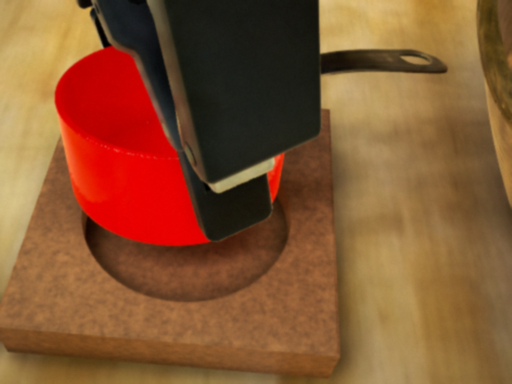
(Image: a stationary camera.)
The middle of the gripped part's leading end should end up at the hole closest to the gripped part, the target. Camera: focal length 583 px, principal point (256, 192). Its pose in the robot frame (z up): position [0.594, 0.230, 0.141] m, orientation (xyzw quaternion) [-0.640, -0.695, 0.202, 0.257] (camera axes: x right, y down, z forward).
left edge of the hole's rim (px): (82, 208)
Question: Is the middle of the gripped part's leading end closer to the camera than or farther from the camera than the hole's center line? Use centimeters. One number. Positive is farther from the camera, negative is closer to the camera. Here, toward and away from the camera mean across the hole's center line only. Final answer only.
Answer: +0.69
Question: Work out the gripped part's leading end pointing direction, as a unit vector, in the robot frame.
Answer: [0.21, 0.03, -0.98]
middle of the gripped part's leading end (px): (177, 176)
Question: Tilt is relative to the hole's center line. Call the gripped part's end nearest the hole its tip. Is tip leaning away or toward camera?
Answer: toward
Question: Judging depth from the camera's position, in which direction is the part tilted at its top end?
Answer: Away from the camera's position
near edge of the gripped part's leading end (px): (176, 249)
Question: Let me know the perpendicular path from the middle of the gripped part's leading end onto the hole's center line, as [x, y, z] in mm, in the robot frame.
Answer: [6.3, 4.6, 0.0]
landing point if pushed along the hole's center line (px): (178, 193)
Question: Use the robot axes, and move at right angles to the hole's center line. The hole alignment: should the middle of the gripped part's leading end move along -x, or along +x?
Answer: +x
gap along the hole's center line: 0.94 cm
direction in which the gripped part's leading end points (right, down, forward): [-0.08, 0.76, 0.64]
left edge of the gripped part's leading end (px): (74, 176)
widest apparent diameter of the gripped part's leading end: 204 px
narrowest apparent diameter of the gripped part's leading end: 126 px
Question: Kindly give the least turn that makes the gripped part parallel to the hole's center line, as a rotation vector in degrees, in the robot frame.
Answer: [-2, 12, 0]
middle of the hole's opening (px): (188, 208)
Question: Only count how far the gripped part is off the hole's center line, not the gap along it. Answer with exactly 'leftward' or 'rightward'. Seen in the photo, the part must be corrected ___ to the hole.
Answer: rightward
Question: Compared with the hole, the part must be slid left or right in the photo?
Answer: Right
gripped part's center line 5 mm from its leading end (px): (177, 165)
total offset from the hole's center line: 0.78 cm
